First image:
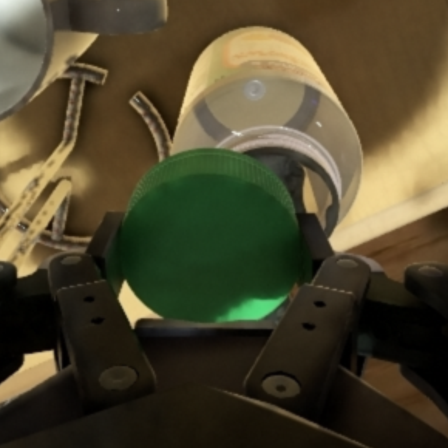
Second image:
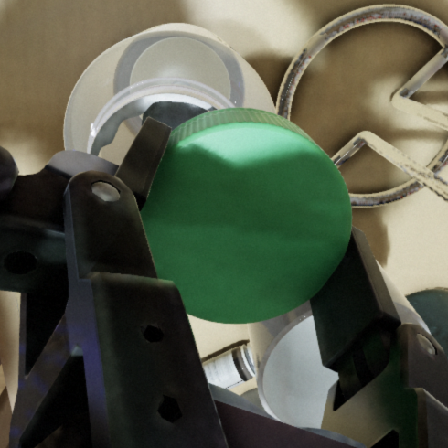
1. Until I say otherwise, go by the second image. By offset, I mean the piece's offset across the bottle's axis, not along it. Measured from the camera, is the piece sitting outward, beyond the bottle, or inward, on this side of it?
Outward
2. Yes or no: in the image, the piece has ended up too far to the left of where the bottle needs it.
No
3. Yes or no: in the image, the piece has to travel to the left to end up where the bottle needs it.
Yes
